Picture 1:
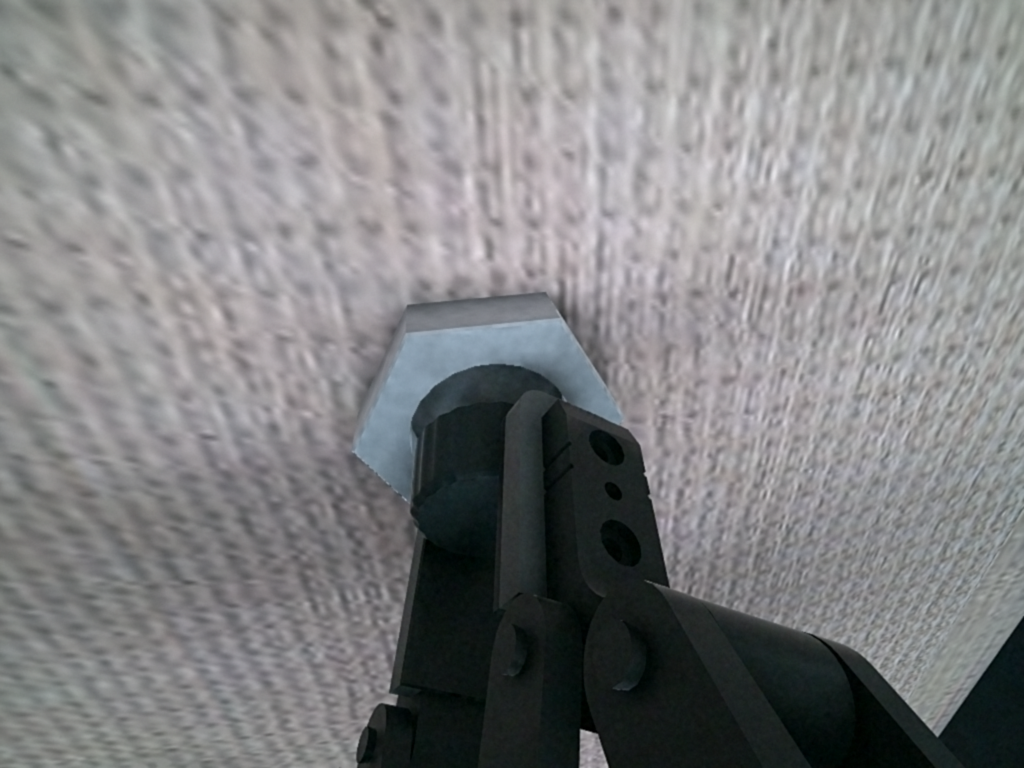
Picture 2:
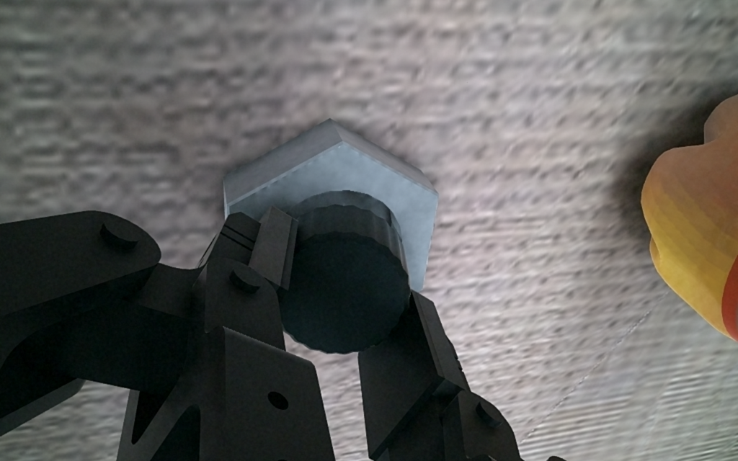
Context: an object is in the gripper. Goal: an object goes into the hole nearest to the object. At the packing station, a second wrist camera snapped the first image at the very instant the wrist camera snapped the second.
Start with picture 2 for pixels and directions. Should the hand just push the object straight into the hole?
Not yet. Tilt the object's rear end 10° right and 11° away from the camera, pivoting on its leading end. Then push it straight in.
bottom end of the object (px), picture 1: (493, 454)
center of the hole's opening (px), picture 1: (492, 435)
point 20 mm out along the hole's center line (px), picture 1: (505, 500)
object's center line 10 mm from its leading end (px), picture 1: (494, 496)
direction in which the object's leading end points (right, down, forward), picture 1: [-0.04, -0.70, 0.71]
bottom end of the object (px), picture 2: (340, 265)
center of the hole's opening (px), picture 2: (334, 252)
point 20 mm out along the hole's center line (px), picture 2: (354, 303)
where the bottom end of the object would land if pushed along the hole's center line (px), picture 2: (334, 251)
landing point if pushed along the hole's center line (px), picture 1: (489, 436)
